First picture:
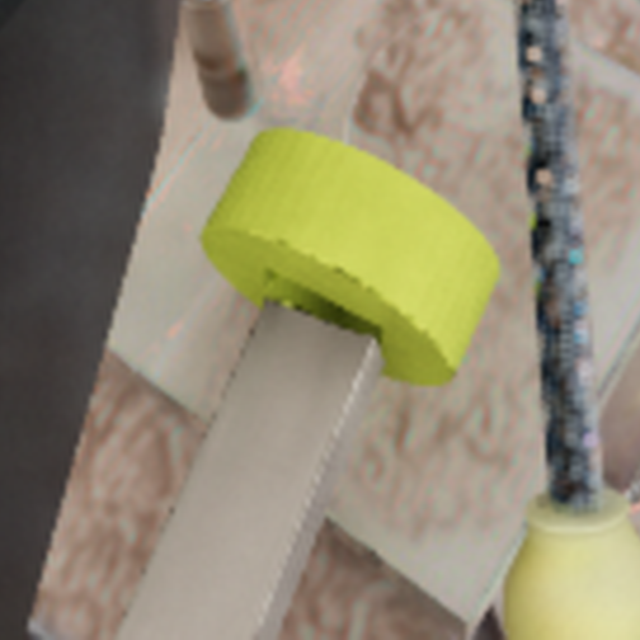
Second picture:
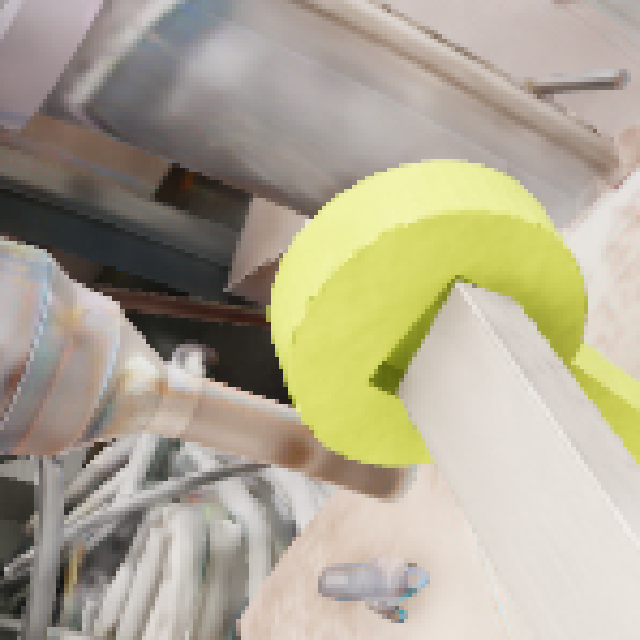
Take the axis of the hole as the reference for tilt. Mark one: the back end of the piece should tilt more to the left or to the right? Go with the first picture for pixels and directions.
left
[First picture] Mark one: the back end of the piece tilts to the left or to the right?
right
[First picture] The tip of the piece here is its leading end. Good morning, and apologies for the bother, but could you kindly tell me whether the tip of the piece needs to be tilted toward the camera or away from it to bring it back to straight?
Toward
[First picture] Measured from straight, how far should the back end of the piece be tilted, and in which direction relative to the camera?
1.9°, away from the camera
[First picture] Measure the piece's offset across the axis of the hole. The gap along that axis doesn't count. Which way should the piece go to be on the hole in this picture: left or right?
left
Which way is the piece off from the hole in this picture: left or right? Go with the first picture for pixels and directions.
right
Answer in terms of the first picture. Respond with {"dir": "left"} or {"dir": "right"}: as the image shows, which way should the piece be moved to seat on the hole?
{"dir": "left"}
